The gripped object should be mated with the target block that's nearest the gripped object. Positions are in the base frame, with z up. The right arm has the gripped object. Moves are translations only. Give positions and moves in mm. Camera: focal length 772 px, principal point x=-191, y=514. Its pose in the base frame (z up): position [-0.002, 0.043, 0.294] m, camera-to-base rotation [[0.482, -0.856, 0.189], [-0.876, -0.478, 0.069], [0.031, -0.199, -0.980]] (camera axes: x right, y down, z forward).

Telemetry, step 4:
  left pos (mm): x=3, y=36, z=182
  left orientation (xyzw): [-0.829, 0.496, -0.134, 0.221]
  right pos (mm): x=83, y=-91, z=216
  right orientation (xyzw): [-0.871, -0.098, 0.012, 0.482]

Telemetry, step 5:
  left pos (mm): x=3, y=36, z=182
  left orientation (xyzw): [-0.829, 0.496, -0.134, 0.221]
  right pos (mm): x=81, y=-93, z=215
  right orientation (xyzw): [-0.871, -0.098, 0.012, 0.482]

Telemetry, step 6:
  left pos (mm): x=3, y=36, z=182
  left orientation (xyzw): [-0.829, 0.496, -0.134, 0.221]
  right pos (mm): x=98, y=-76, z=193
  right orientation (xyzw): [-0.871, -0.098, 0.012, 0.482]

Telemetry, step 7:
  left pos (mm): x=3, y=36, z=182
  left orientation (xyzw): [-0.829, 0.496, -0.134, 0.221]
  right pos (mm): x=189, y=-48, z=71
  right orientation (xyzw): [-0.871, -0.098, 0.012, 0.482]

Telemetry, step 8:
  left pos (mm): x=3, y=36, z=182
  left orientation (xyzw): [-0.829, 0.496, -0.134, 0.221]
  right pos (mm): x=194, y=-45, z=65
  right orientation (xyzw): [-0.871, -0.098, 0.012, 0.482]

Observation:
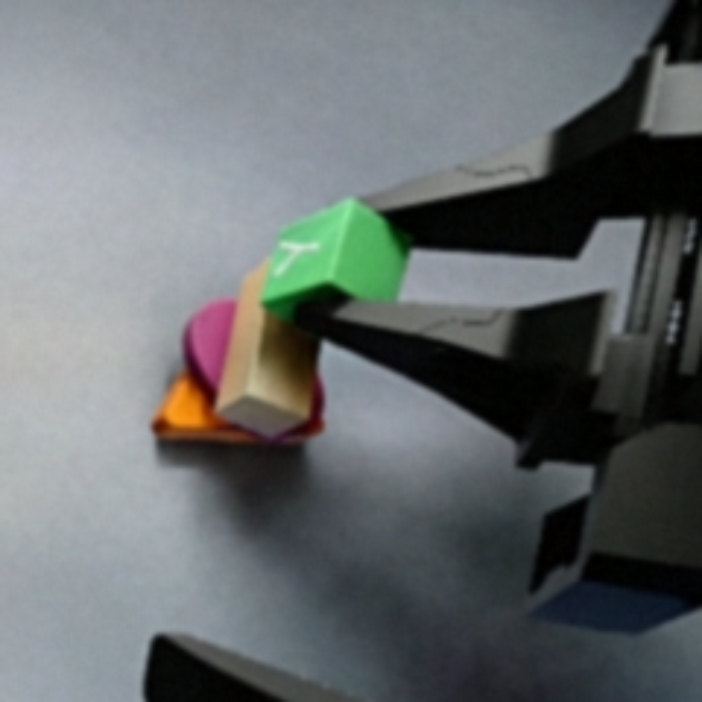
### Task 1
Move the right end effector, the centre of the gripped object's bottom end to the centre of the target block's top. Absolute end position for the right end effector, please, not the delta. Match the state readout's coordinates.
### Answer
x=183, y=-54, z=56

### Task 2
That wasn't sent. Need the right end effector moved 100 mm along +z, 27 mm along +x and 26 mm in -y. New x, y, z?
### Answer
x=221, y=-71, z=165

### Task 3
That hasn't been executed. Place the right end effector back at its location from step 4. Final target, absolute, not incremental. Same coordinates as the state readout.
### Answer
x=83, y=-91, z=216

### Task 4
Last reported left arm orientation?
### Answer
[-0.829, 0.496, -0.134, 0.221]
